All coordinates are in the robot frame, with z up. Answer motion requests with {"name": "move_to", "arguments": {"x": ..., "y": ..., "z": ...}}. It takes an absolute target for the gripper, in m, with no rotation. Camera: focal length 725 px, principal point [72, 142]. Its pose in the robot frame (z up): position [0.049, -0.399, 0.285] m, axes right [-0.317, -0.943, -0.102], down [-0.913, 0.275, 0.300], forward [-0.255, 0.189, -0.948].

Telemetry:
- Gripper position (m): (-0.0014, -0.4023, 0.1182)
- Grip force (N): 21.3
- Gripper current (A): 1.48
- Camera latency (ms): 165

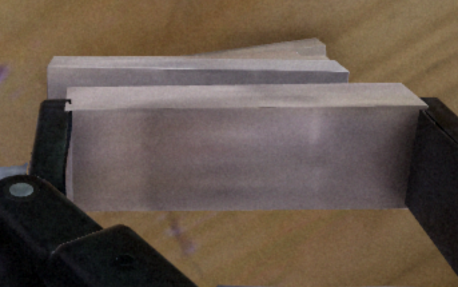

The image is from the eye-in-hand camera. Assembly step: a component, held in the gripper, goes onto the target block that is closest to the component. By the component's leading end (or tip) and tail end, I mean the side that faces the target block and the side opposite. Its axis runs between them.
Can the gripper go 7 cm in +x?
{"name": "move_to", "arguments": {"x": 0.0686, "y": -0.4023, "z": 0.1182}}

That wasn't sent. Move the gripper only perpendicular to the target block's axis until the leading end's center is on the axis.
{"name": "move_to", "arguments": {"x": 0.0006, "y": -0.3951, "z": 0.1182}}

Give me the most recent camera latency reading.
165 ms
